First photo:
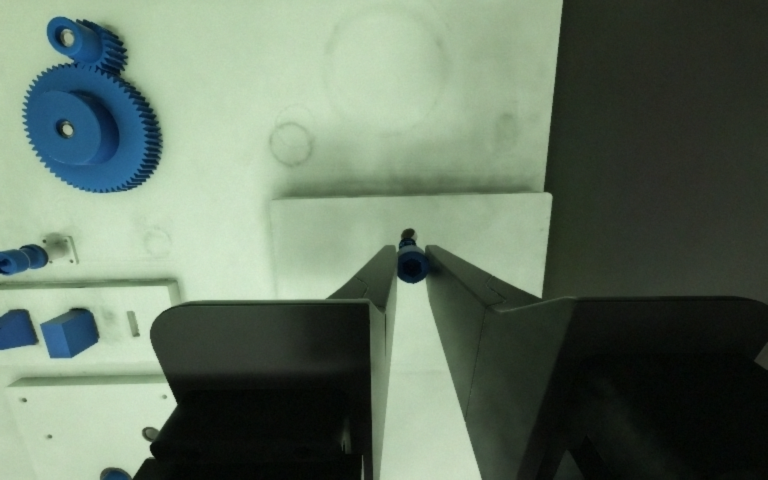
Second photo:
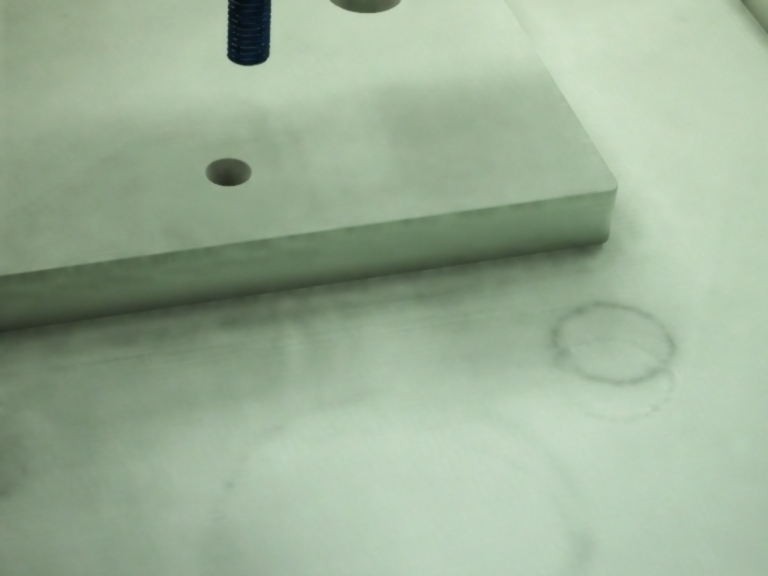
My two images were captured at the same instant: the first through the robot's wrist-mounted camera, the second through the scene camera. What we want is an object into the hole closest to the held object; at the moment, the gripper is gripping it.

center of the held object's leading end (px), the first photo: (407,245)
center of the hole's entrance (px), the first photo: (409,236)
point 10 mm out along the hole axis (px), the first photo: (411,240)
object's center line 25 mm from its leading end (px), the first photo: (411,265)
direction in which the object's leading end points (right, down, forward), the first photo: [0.02, -0.26, 0.96]
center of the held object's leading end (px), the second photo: (248,56)
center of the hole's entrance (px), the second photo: (228,171)
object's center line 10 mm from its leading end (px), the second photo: (249,9)
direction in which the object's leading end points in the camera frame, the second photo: [-0.07, 0.78, 0.62]
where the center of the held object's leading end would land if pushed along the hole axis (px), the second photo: (247,176)
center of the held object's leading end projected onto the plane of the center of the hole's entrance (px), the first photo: (403,232)

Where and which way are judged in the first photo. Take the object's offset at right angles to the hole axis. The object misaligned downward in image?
No

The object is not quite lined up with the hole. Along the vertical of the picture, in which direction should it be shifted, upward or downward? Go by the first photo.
Downward

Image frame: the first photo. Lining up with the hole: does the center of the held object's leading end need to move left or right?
right

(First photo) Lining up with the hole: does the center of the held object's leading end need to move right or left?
right

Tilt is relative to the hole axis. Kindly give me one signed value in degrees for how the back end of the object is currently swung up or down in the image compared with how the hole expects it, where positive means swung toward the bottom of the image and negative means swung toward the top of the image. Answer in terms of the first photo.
+1.9°

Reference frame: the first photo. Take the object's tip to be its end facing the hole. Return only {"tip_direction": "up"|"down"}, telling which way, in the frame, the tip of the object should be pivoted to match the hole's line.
{"tip_direction": "down"}

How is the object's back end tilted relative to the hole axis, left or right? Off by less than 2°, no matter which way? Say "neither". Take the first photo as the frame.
neither

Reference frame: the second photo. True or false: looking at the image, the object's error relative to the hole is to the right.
True
